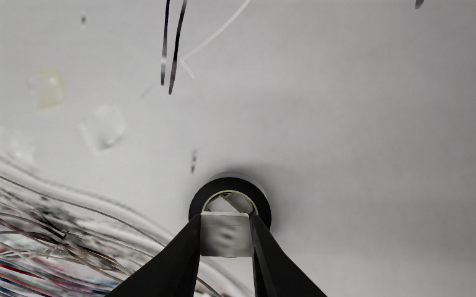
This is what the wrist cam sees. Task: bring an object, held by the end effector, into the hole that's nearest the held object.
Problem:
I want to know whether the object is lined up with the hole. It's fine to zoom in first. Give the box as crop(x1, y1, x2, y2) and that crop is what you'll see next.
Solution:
crop(160, 160, 270, 270)
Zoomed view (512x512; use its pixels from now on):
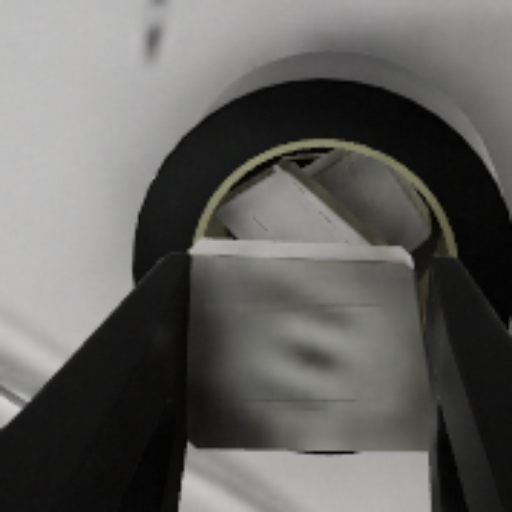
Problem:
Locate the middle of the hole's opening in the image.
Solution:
(323, 271)
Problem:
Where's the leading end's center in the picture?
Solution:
(312, 329)
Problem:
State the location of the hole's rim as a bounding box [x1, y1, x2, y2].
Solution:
[200, 146, 450, 391]
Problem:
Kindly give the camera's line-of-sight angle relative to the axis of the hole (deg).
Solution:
24.9 deg
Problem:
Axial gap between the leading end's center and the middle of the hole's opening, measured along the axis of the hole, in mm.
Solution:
25.0 mm
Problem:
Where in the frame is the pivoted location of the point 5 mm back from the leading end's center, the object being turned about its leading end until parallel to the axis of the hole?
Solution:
(309, 351)
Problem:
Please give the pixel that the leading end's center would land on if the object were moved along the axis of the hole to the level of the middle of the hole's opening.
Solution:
(326, 242)
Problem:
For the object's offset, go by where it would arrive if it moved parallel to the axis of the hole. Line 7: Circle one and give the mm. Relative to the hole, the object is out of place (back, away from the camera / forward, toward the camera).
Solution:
Forward, toward the camera, 4.5 mm
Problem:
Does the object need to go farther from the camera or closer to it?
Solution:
Farther from the camera, by 4.5 mm.
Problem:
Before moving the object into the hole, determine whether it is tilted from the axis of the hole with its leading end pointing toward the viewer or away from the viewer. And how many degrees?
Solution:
away, 12.2 deg
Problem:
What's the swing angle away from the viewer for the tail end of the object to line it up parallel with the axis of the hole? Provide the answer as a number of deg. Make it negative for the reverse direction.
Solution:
12.2
